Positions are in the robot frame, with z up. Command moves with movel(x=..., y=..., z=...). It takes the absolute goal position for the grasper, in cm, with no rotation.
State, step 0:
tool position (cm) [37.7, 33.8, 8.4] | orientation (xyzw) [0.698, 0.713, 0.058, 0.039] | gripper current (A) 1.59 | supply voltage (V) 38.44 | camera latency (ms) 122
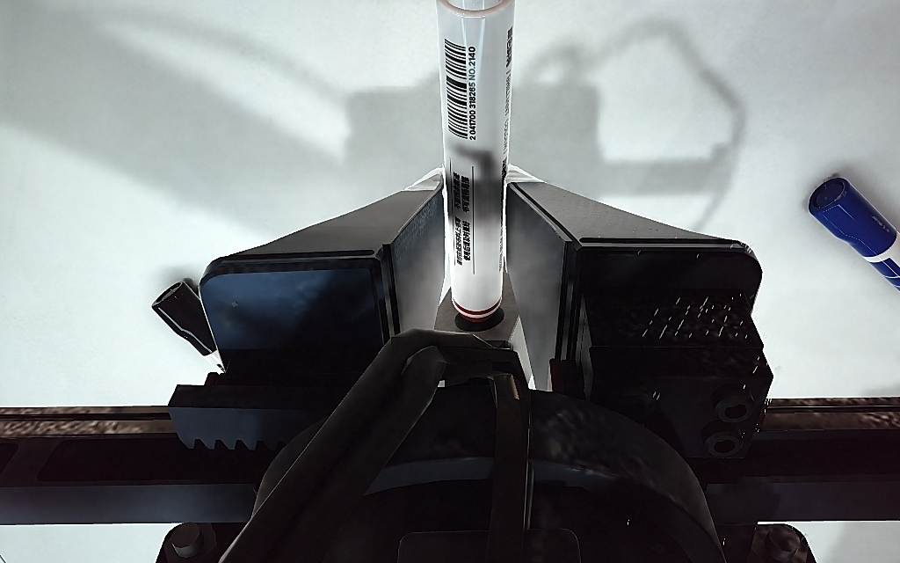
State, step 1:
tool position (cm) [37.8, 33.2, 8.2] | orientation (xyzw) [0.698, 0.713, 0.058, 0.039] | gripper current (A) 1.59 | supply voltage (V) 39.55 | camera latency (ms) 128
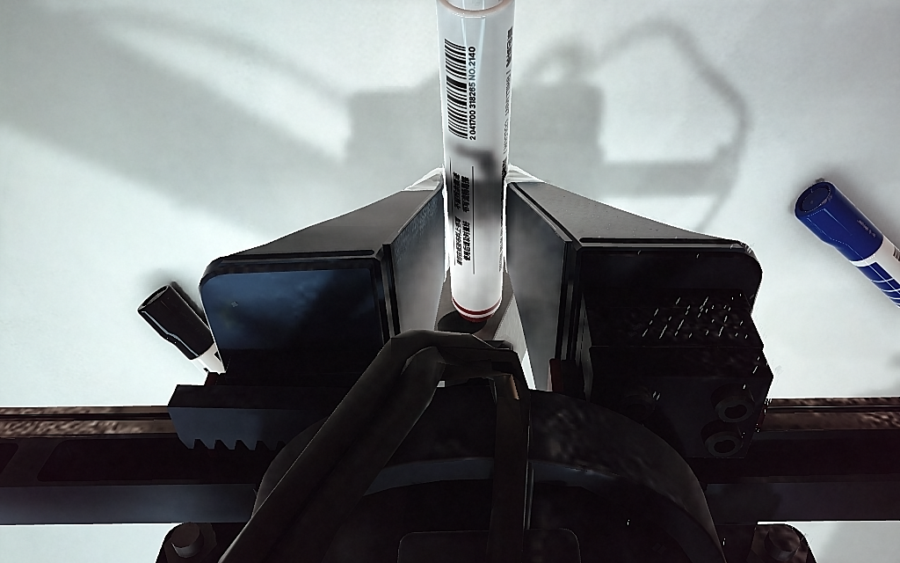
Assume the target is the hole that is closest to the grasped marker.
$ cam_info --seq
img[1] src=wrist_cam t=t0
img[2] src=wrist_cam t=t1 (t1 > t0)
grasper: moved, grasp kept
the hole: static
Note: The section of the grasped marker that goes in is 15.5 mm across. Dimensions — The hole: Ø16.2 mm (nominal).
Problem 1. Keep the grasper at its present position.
movel(x=37.8, y=33.2, z=8.2)
